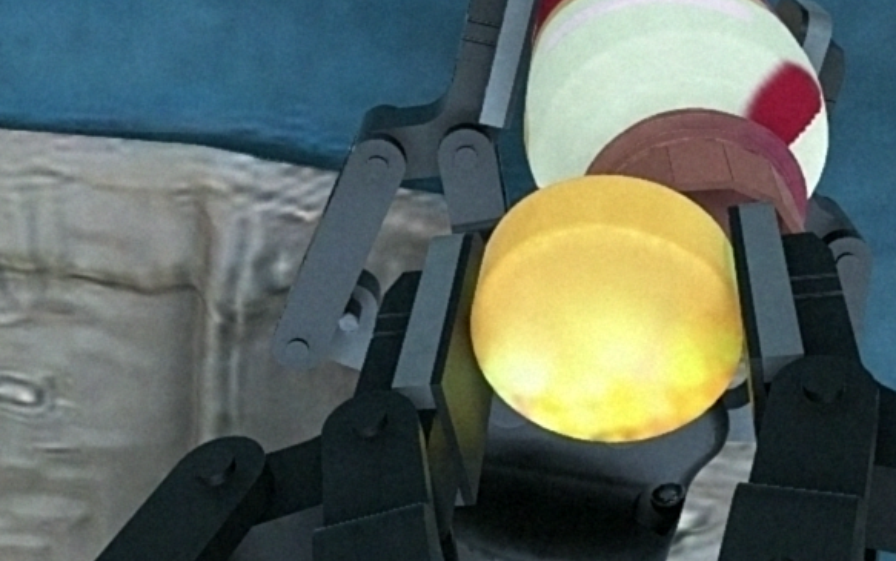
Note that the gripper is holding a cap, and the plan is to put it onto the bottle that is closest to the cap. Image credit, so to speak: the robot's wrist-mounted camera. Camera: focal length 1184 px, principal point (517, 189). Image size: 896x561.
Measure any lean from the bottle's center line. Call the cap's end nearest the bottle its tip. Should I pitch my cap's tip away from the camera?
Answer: No.

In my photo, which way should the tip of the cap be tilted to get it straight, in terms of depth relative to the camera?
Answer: Toward the camera

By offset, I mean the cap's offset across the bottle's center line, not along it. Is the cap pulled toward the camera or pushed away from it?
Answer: pulled

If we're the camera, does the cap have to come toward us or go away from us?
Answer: away from us

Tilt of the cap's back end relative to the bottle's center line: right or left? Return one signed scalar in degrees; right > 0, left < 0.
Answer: -4

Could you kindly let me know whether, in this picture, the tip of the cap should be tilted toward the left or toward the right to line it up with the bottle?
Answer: The tip should be tilted toward the left.

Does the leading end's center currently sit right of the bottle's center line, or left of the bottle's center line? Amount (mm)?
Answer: 14.0 mm left
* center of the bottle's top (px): (703, 271)
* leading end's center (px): (611, 275)
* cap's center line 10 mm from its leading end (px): (609, 315)
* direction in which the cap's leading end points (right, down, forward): [0.09, -0.52, 0.85]
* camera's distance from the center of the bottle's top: 18.7 cm
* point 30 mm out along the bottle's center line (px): (729, 404)
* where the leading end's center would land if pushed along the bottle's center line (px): (609, 261)
